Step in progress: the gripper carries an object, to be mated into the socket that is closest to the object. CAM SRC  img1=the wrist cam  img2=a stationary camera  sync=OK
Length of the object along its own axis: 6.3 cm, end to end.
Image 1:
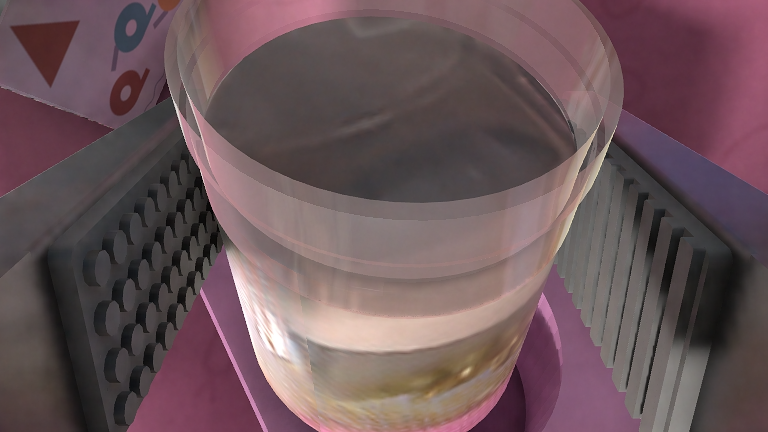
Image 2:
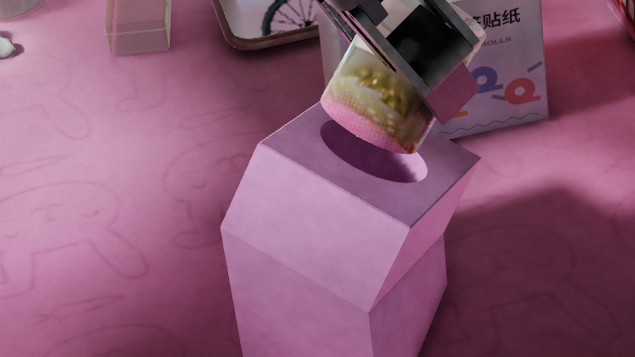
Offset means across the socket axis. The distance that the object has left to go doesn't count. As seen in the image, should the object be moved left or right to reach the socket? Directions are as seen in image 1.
Right
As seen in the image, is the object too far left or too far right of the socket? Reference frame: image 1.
Too far left
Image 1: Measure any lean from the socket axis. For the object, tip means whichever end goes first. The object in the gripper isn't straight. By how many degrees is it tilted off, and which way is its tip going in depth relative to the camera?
6°, tip toward the camera
